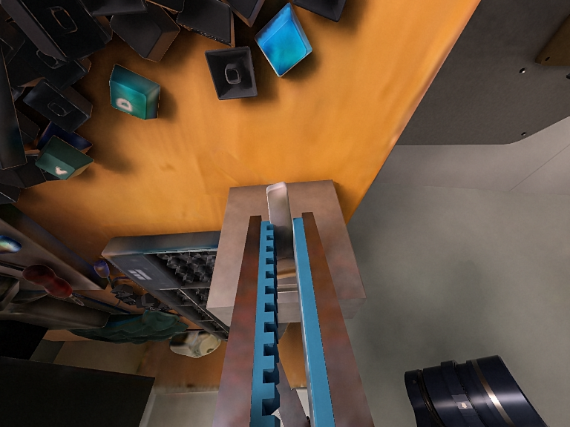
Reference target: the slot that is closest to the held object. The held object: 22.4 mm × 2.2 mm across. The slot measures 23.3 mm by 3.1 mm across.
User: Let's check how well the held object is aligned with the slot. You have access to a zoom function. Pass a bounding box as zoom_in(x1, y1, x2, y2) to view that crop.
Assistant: zoom_in(170, 130, 340, 300)
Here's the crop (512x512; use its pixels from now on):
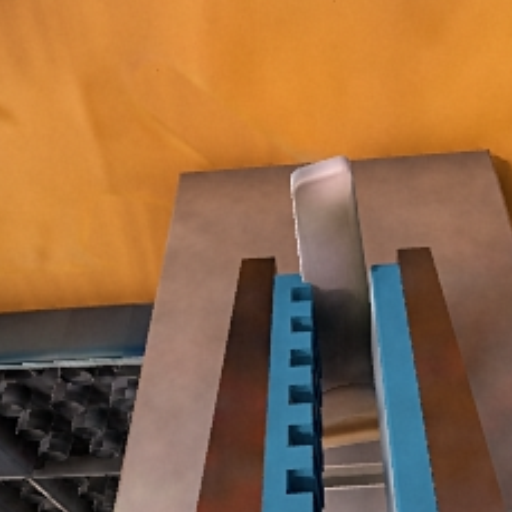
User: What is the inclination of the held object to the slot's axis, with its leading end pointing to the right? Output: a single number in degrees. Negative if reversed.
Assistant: -0.7
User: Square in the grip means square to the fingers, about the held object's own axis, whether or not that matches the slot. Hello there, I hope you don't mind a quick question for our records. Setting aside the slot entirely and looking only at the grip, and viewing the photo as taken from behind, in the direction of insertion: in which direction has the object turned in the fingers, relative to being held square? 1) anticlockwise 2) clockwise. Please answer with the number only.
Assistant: 1
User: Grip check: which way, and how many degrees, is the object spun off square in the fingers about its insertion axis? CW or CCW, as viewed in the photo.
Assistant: CCW 6.3°
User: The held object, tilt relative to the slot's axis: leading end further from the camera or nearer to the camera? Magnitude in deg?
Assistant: 1.0° further
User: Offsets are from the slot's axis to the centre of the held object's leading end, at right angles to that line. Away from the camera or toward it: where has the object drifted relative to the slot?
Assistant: Away from it
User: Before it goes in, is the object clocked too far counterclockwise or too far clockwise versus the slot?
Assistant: counterclockwise
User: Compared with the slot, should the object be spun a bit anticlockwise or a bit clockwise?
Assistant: clockwise
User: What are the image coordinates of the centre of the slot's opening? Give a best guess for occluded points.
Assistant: [356, 475]
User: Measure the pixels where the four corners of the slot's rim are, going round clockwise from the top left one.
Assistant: [283, 471], [429, 461], [431, 480], [283, 490]
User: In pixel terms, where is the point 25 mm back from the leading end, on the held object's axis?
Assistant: [347, 362]
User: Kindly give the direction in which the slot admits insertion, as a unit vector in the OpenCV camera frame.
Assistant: [0.06, 0.64, 0.76]
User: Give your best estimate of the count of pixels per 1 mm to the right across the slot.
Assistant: 6.4
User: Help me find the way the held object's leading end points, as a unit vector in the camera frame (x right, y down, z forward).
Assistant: [0.05, 0.63, 0.77]
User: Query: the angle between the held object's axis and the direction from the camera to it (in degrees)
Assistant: 22.4
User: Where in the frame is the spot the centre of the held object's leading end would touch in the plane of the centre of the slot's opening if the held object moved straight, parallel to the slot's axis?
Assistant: [355, 443]
